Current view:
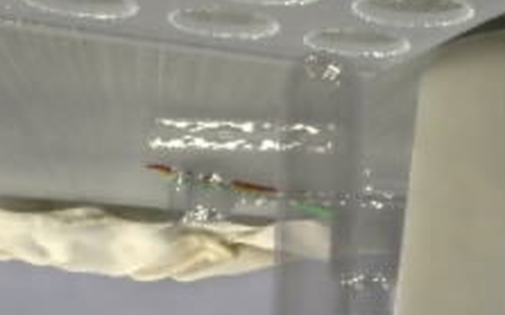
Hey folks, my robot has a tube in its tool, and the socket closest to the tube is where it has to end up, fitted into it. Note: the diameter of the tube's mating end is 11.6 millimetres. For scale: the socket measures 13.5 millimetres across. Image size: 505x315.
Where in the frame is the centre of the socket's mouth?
(357, 43)
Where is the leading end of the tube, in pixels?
(324, 52)
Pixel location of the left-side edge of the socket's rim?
(306, 40)
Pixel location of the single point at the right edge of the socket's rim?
(407, 47)
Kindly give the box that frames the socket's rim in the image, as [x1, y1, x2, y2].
[307, 31, 407, 55]
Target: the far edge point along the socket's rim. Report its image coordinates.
(355, 55)
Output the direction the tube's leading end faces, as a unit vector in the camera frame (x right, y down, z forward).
[0.04, -1.00, 0.09]
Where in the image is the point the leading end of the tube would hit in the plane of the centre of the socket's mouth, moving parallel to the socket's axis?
(325, 45)
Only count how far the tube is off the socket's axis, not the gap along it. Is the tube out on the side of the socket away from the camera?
Yes
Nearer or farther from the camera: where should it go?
nearer
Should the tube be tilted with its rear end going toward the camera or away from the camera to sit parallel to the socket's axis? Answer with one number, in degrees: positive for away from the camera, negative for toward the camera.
5
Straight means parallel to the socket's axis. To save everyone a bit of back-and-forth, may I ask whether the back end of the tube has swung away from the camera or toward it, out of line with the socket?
Toward
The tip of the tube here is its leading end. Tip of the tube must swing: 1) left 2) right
2
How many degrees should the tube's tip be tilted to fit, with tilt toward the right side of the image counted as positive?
2°
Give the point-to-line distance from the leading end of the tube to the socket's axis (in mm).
4.8 mm
